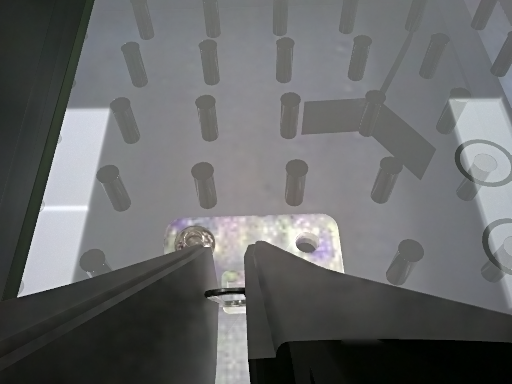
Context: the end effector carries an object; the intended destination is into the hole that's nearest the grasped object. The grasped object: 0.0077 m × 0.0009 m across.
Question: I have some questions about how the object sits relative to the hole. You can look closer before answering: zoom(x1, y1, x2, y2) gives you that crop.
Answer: zoom(140, 150, 350, 360)
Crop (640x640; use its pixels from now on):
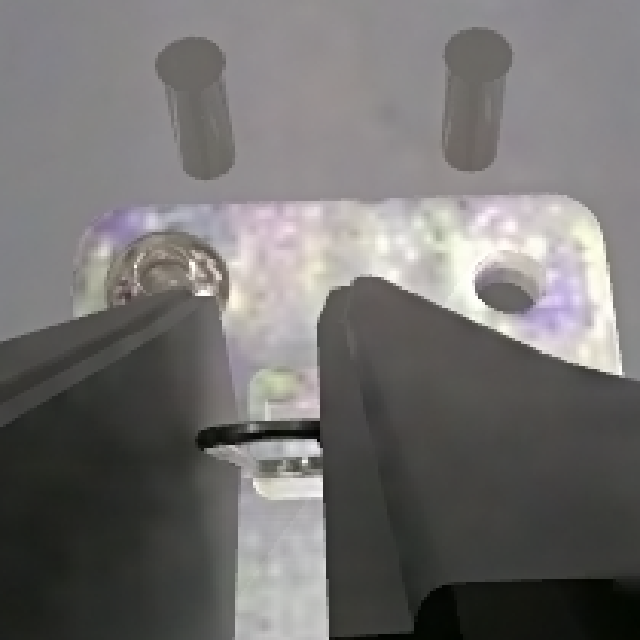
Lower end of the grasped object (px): [308, 471]
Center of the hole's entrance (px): [342, 413]
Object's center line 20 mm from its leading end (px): [283, 452]
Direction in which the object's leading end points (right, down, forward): [0.03, 0.27, 0.96]
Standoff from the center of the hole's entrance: 1 mm
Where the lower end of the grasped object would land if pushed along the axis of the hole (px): [308, 474]
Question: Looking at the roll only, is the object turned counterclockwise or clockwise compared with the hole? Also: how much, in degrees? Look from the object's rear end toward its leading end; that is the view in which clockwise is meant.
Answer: 2° counterclockwise
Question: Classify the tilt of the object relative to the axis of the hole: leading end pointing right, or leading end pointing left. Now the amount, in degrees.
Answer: 3° right
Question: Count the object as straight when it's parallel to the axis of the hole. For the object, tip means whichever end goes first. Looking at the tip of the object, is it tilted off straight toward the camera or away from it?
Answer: Away
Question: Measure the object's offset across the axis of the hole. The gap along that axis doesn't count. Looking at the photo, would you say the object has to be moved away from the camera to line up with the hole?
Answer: Yes
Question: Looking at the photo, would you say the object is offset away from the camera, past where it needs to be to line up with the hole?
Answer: No
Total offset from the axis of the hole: 5 mm
